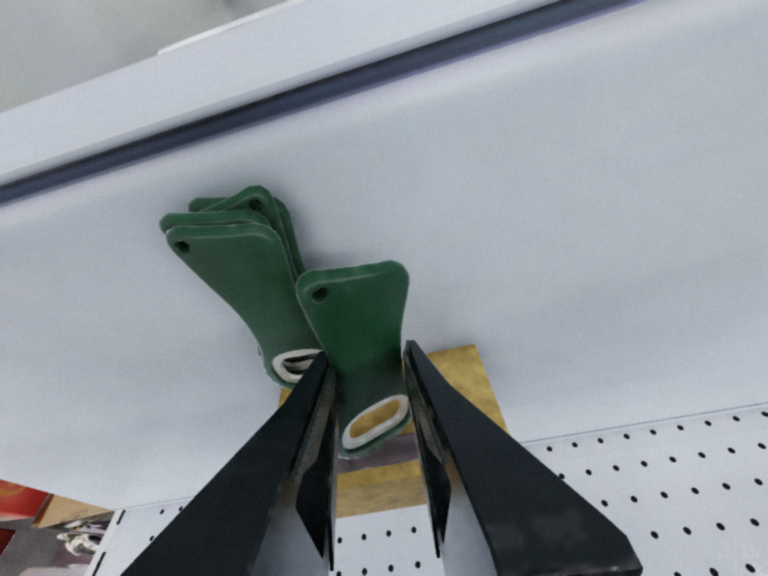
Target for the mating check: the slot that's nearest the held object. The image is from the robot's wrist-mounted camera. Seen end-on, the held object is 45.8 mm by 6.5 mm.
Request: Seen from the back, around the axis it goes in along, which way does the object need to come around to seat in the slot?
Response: Clockwise
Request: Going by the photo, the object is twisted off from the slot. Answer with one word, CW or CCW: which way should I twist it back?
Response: CW
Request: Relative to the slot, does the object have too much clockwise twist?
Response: No.
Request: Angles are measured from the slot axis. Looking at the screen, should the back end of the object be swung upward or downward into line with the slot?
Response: downward
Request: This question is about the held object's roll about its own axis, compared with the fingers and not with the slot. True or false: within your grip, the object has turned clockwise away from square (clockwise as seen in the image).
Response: False
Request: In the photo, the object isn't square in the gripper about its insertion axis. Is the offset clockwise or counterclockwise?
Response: Counterclockwise
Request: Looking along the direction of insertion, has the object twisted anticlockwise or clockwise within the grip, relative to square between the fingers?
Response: anticlockwise
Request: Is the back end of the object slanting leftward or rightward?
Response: It slants rightward.
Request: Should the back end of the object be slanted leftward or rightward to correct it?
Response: It should be slanted leftward.
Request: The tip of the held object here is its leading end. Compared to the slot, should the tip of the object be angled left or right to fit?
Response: Right.
